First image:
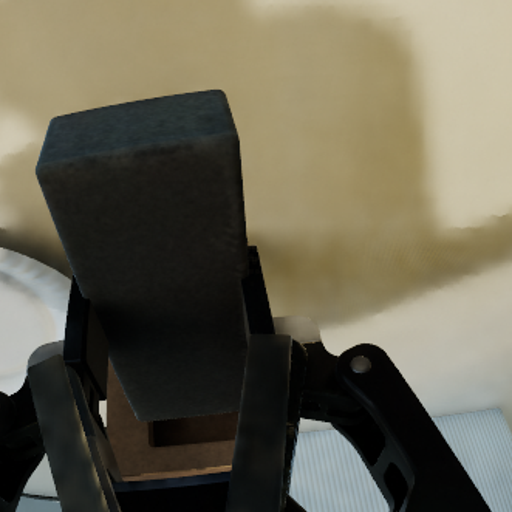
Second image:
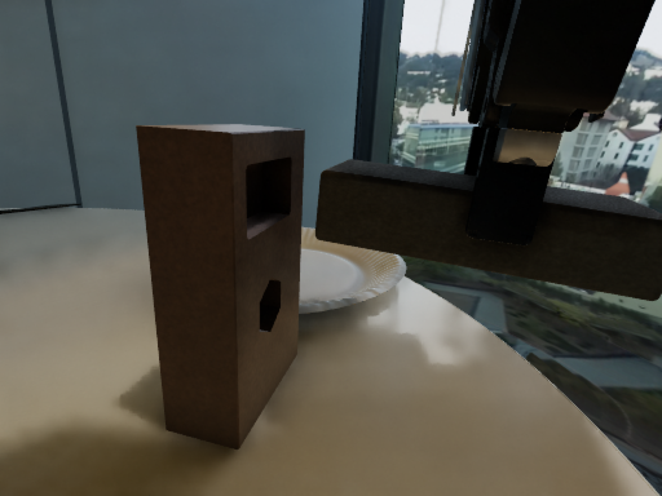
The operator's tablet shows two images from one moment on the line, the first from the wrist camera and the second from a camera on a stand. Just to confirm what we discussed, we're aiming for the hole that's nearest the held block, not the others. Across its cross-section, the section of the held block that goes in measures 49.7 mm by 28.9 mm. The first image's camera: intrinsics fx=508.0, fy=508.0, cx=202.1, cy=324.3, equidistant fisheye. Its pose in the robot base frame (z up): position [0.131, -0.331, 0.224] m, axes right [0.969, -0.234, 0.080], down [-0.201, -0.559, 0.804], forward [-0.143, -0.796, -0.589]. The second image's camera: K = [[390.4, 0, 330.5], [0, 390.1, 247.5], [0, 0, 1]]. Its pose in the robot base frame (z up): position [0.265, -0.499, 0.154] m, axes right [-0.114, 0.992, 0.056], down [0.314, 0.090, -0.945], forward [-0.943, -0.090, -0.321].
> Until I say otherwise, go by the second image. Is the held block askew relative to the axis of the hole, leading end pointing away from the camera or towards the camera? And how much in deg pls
1.2 degrees towards
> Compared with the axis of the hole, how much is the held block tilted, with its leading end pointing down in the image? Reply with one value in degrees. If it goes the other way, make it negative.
-2.9
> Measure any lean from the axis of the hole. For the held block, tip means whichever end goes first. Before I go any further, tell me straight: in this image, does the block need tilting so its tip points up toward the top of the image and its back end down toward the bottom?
No
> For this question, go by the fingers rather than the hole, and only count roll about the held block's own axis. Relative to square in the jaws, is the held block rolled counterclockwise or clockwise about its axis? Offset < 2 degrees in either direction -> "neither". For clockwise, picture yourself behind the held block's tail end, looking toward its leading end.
neither
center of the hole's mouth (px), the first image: (201, 413)
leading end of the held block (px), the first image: (193, 389)
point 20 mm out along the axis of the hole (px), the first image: (196, 393)
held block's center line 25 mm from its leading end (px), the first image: (186, 355)
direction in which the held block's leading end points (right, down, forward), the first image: [0.10, 0.62, 0.78]
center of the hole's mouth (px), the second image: (271, 193)
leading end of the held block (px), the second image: (331, 194)
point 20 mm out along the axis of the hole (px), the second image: (312, 198)
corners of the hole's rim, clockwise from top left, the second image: (245, 165), (291, 155), (290, 214), (246, 241)
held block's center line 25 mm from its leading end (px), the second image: (386, 203)
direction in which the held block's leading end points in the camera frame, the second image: [-0.96, -0.18, 0.20]
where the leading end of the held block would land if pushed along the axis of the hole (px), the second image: (272, 188)
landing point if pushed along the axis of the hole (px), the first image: (200, 418)
